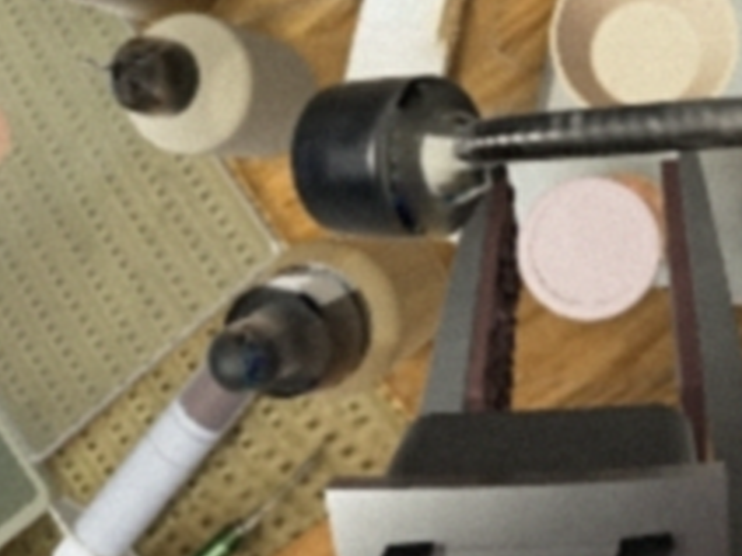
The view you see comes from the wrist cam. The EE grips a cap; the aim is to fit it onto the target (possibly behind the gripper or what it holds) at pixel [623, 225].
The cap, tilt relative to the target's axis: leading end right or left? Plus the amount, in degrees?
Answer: Hard to tell from this view: probably between 7.0 deg left and 22.0 deg right. A closer look or another angle would help.
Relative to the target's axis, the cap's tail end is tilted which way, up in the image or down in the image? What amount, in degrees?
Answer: Can't tell exactly from this view: probably between 21.0 deg up and 8.0 deg down. I'd look again from closer, or from another side.
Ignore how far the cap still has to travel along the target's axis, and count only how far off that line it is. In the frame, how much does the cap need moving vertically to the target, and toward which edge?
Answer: 2 mm, toward the top edge
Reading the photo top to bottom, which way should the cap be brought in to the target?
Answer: Toward the top
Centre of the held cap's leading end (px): (590, 249)
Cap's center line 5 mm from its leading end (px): (588, 247)
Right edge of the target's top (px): (678, 225)
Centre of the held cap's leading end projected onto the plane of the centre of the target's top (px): (601, 237)
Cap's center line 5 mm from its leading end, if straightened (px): (588, 252)
